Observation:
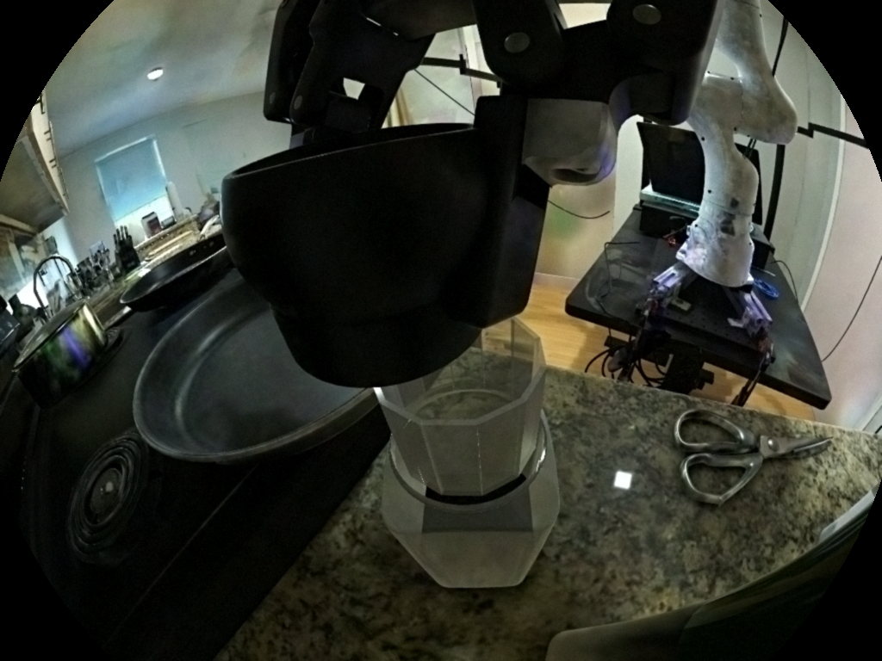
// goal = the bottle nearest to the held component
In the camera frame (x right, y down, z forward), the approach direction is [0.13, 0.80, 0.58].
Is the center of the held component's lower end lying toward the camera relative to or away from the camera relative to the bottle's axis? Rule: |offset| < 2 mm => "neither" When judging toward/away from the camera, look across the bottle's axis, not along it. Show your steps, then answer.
Bottom at (384, 311), bottle at (455, 354)
Gap along the axis ≈ 10.2 mm
Pushed straight on, it lands at (394, 345)
Its miss has a component of 22.0 px away from the camera
Scale that way ≈ 2.58 px/mm
Offset = 22.0 / 2.58 = 8.5 mm
So: Away

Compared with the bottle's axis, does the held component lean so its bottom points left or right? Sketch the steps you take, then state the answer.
Bottom at (384, 311)
30 mm back along its center line: (359, 184)
If it were straight, that would be at (353, 183)
The difference has a component of 6.3 px right
At about 5.18 px/mm, that's 6.3 / 5.18 = 1.2 mm
Its upper end leans asin(1.2 / 30) = 2° that way, so its bottom points left
So: Left

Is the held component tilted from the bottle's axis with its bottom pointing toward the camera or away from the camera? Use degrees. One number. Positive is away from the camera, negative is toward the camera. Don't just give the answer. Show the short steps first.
Bottom at (384, 311)
30 mm back along its center line: (359, 184)
If it were straight, that would be at (353, 183)
The difference has a component of 1.8 px toward the camera
At about 0.79 px/mm, that's 1.8 / 0.79 = 2.3 mm
Its upper end leans asin(2.3 / 30) = 4° that way, so its bottom points away from the camera
So: 4
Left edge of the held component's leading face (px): (291, 328)
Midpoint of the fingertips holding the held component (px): (392, 291)
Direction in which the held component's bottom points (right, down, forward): [0.08, 0.77, 0.64]
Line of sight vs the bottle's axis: 50°
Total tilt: 5°
